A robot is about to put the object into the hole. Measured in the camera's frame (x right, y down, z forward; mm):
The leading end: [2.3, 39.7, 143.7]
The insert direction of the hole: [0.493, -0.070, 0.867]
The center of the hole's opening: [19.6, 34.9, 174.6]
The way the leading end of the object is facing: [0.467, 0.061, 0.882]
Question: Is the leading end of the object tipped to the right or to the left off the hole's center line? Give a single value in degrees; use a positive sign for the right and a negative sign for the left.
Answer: -1

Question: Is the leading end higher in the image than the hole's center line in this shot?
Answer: No

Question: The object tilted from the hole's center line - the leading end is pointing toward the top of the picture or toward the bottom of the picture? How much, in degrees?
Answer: 8° down
